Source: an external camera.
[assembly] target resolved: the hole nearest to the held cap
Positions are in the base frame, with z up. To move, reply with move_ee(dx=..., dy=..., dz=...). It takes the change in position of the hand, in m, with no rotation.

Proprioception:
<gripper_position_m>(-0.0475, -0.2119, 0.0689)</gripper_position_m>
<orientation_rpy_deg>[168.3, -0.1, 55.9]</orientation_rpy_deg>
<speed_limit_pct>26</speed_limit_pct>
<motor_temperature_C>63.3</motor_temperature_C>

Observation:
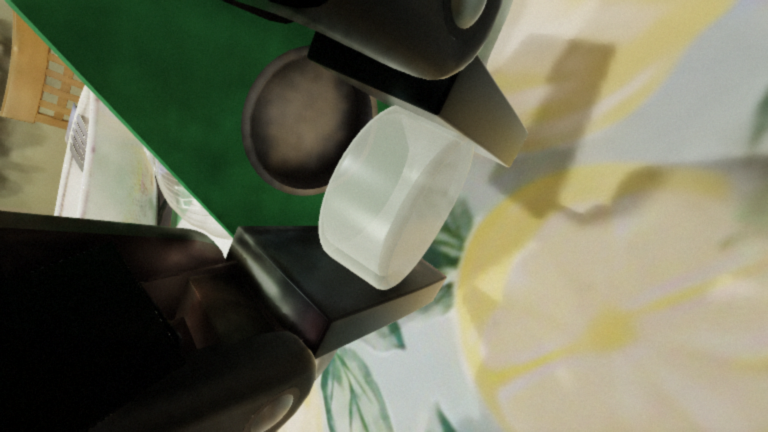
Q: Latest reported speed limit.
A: 26%
